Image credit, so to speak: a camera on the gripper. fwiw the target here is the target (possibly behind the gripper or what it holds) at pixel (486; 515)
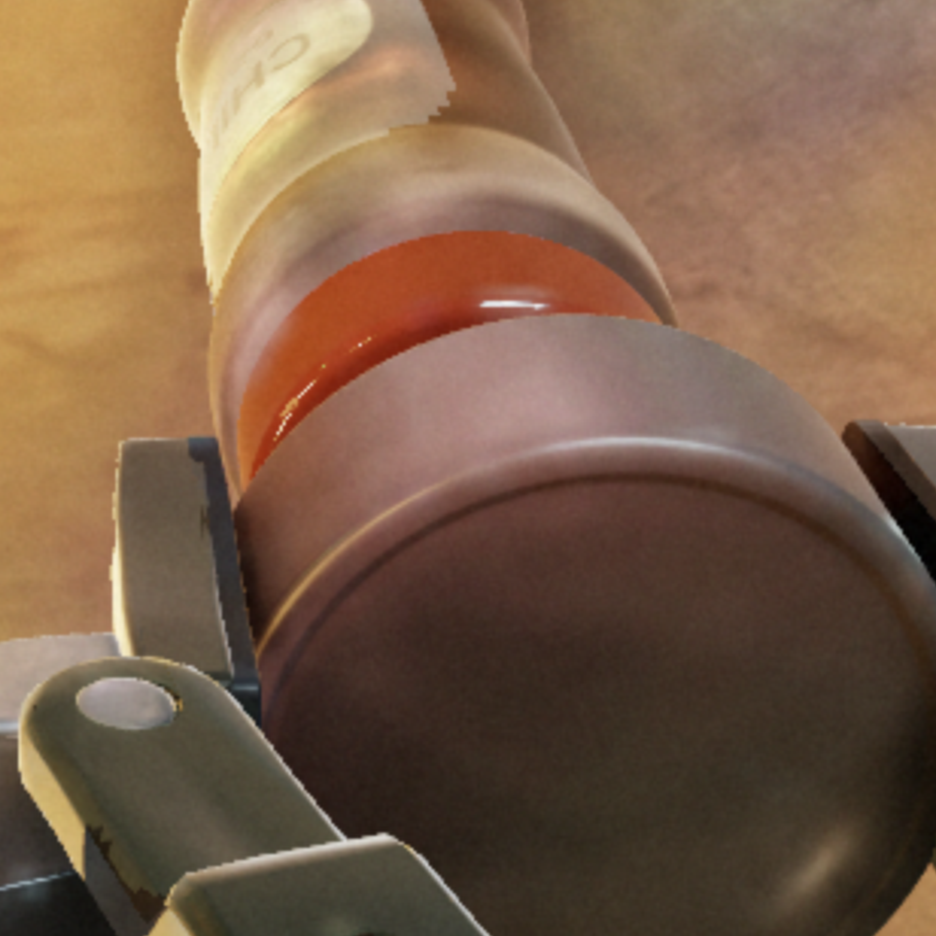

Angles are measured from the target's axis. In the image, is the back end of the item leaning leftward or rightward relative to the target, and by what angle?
Rightward, 2°

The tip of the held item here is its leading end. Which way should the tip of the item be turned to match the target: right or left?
Right
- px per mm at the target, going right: 11.8

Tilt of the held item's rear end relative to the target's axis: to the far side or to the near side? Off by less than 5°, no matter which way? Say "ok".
ok

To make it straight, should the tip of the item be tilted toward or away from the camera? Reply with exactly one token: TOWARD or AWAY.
TOWARD
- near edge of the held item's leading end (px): x=455, y=324
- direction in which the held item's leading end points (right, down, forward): [-0.07, -0.42, 0.91]
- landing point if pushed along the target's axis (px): x=482, y=421

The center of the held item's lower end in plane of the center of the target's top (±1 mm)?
no
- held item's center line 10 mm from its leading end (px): x=570, y=702

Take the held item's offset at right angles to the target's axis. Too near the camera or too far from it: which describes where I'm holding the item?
Too near the camera.

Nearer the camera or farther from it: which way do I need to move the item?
Farther from it.
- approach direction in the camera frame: [-0.06, -0.48, 0.87]
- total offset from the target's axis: 9 mm
